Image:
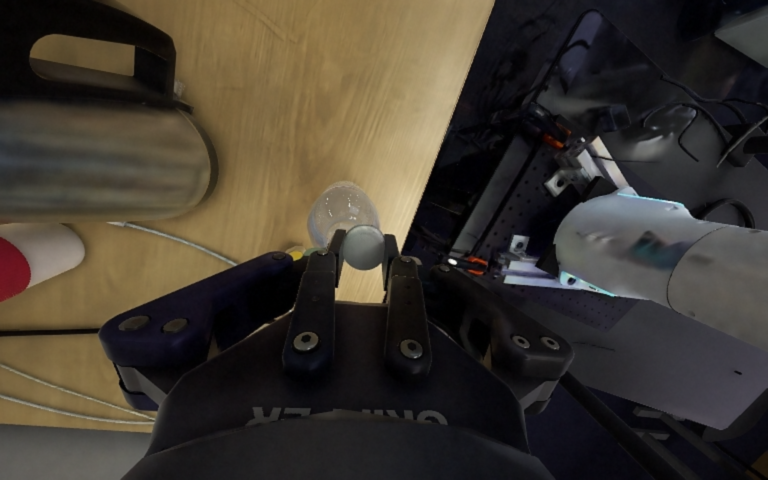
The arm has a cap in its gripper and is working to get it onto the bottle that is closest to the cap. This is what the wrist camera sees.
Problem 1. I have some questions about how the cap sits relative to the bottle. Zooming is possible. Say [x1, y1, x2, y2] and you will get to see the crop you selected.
[310, 180, 430, 300]
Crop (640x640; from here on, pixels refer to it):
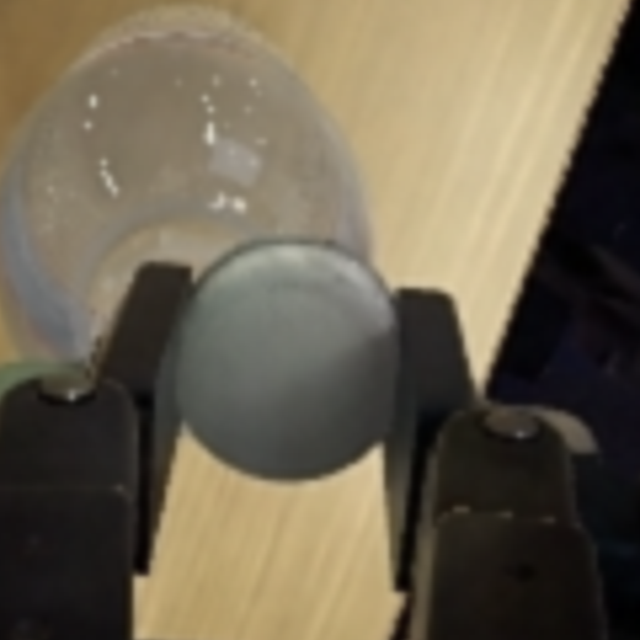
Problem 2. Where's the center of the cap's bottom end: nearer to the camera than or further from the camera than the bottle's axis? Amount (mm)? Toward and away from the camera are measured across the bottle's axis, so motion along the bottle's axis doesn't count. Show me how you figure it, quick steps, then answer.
Leading end at [290, 344], bottle at [184, 331]
Gap along the axis ≈ 6.3 mm
Pushed straight on, it lands at [286, 329]
Its miss has a component of 11.1 px further from the camera
Scale that way ≈ 7.33 px/mm
Offset = 11.1 / 7.33 = 1.5 mm
So: 1.5 mm further
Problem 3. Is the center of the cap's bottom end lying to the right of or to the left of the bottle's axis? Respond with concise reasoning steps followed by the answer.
Leading end at [290, 344], bottle at [184, 331]
Gap along the axis ≈ 6.3 mm
Pushed straight on, it lands at [286, 329]
Its miss has a component of 102.3 px to the right
Scale that way ≈ 7.75 px/mm
Offset = 102.3 / 7.75 = 13.2 mm
So: Right
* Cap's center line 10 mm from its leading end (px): [289, 372]
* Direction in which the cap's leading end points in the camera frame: [-0.07, -0.31, 0.95]
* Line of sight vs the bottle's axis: 17°
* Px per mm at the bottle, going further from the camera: 7.4
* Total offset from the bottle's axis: 13.3 mm
